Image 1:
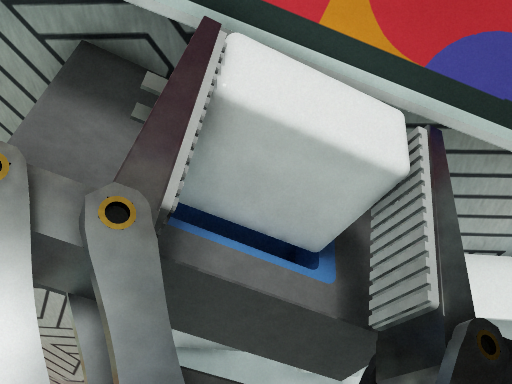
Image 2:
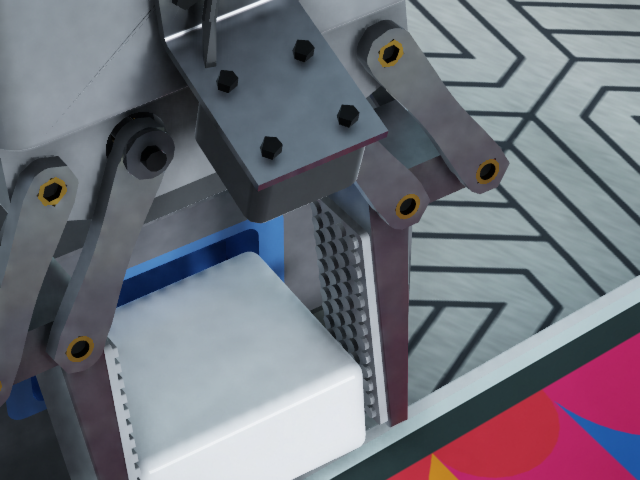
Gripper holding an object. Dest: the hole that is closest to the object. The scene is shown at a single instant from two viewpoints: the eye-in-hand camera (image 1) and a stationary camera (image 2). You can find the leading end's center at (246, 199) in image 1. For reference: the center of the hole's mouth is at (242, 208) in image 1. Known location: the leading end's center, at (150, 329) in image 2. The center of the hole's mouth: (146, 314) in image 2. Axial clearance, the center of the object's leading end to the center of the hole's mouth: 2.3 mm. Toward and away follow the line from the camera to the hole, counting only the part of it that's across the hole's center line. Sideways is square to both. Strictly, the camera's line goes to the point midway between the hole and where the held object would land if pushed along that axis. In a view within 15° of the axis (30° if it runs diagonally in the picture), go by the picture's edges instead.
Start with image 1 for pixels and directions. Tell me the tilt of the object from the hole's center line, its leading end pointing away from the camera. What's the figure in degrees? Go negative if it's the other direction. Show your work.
Leading end at (246, 199)
50 mm back along its center line: (322, 99)
If it were straight, that would be at (324, 90)
The difference has a component of 8.5 px towards the camera
At about 1.75 px/mm, that's 8.5 / 1.75 = 4.9 mm
Its rear end leans asin(4.9 / 50) = 6° that way, so its leading end points away from the camera
=> 6

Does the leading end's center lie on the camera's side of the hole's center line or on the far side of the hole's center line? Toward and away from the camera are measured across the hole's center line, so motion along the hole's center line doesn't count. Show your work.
Image 1: leading end at (246, 199), hole at (242, 208)
Image 2: leading end at (150, 329), hole at (146, 314)
Let g be the gap along the axis, d the offset away from image 1's camera, and s the offset to the right in image 1
s ≈ -0.8 mm
In image 1 it looks 3.6 mm out along the axis: 0.72 g + 0.7 d = 3.6
In image 2 it looks -1.2 mm across the axis (right is positive): -0.65 d - 0.76 s = -1.2
Solving: g = 2.3 mm, d = 2.8 mm
=> far side
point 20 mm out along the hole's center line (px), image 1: (269, 172)
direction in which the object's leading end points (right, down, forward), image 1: [-0.42, 0.54, 0.73]
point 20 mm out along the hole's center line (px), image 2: (186, 370)
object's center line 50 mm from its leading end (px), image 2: (257, 458)
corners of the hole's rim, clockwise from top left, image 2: (23, 321), (258, 224), (260, 308), (34, 404)
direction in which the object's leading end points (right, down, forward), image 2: [-0.52, -0.54, 0.66]
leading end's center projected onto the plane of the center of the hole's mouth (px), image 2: (146, 323)
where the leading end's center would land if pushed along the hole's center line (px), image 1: (244, 203)

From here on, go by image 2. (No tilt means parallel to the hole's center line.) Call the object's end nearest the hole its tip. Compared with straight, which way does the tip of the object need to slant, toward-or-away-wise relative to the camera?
Toward the camera
